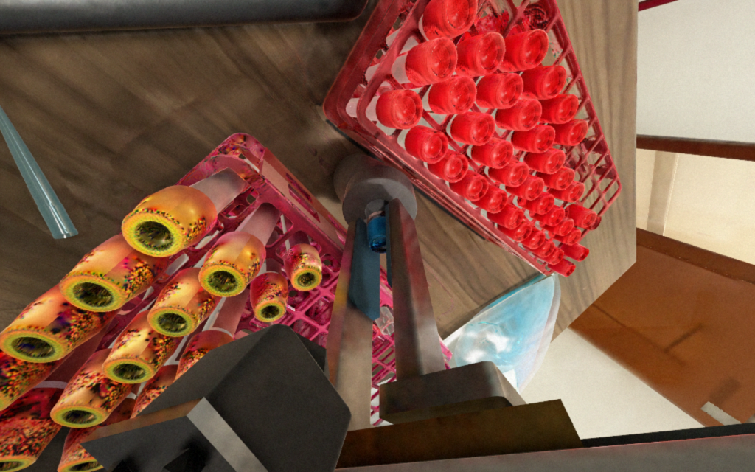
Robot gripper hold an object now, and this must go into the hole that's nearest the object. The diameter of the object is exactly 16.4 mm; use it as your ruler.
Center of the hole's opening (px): [379, 211]
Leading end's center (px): [381, 221]
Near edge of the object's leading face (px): [381, 210]
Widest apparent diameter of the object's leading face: 29 px
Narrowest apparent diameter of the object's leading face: 22 px
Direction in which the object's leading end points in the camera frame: [-0.03, -0.69, 0.72]
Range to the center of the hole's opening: 15.1 cm
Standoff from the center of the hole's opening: 12.1 mm
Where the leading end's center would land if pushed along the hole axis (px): [380, 209]
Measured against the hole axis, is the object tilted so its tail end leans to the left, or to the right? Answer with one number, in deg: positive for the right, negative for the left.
2
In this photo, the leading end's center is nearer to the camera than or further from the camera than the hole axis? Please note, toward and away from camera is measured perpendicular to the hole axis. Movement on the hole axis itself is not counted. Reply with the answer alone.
Nearer
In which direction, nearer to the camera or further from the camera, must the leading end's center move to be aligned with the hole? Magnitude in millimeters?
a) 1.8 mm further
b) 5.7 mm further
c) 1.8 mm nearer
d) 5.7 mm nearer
a
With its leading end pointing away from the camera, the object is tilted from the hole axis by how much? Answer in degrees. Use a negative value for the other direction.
-3
